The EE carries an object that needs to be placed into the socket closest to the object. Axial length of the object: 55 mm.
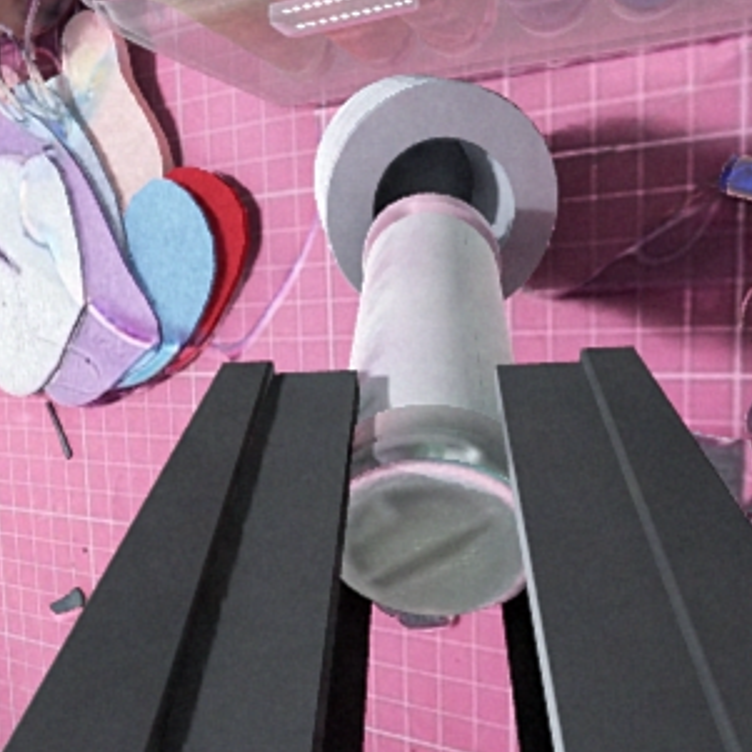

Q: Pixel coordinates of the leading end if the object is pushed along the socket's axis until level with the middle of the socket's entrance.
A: [425, 249]

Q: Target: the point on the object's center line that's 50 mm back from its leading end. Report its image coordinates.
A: [427, 488]

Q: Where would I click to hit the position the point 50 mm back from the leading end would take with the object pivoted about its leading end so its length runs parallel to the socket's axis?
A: [551, 416]

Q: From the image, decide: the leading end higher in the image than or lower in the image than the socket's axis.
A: lower

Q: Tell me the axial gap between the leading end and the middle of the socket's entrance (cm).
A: 0.5 cm

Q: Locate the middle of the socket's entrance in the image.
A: [444, 213]

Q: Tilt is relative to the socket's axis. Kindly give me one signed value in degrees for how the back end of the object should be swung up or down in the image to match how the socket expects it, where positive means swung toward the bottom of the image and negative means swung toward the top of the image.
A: -8°

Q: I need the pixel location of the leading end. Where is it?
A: [431, 257]

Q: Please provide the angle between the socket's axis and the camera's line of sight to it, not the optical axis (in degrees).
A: 17°

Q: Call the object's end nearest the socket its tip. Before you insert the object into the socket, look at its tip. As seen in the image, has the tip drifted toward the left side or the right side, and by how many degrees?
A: The right side, 12 degrees

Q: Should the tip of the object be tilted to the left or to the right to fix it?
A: The tip should be tilted to the left.
